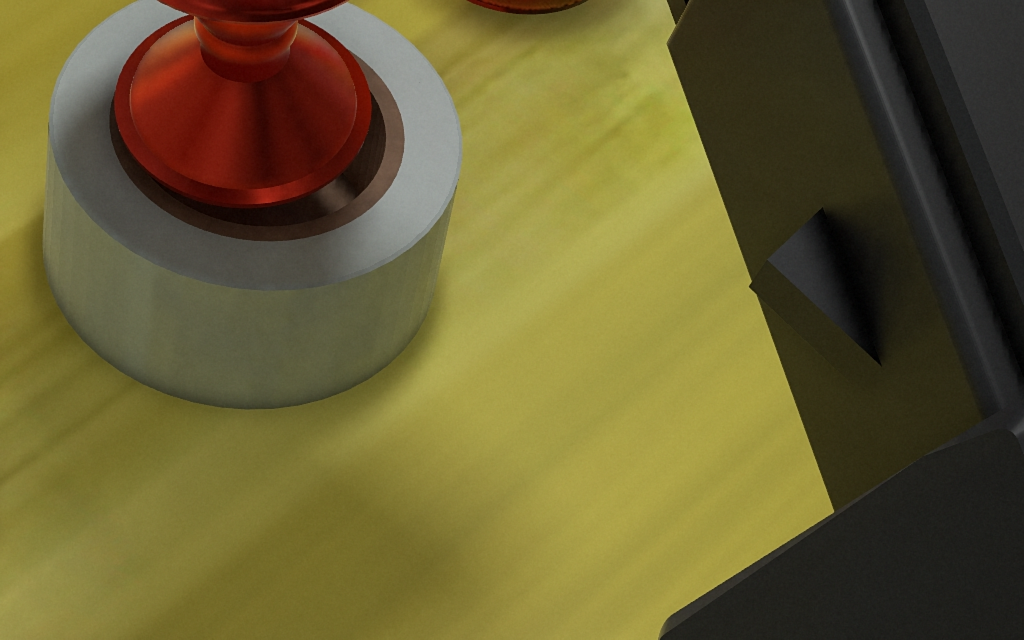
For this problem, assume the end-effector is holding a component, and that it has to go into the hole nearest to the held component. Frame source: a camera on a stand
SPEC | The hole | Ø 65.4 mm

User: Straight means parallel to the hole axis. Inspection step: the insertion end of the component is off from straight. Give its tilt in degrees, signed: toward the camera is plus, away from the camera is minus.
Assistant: -3°

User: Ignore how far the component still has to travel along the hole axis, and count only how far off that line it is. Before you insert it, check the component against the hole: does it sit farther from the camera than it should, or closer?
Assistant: Farther

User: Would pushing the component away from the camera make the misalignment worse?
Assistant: Yes

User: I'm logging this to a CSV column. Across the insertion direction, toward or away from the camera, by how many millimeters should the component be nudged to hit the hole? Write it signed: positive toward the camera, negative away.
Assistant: 0.8

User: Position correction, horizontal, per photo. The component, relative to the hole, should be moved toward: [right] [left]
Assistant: Right

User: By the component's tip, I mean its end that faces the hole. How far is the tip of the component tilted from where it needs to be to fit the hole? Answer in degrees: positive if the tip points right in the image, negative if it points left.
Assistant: +3°

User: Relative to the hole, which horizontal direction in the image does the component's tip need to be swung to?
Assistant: Left
